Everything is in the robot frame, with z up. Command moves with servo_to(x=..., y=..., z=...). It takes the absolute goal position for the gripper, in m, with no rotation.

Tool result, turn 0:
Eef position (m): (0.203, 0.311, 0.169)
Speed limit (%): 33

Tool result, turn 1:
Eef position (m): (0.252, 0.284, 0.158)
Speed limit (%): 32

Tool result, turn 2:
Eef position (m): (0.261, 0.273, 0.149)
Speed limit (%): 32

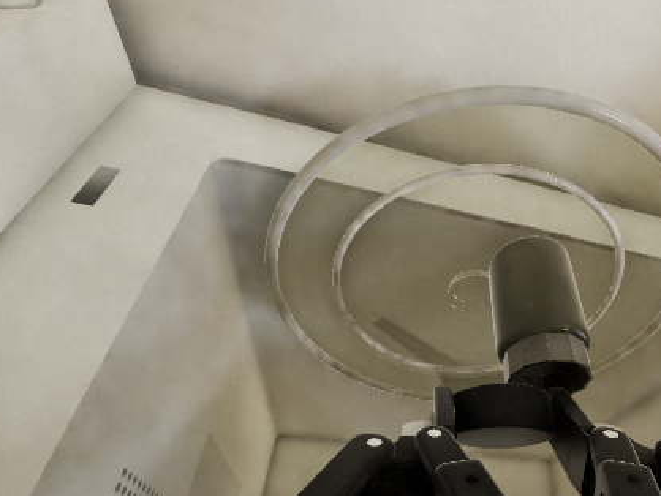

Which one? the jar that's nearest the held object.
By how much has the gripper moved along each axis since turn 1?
(0.009, -0.011, -0.009)
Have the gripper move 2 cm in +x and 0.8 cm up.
servo_to(x=0.281, y=0.273, z=0.157)
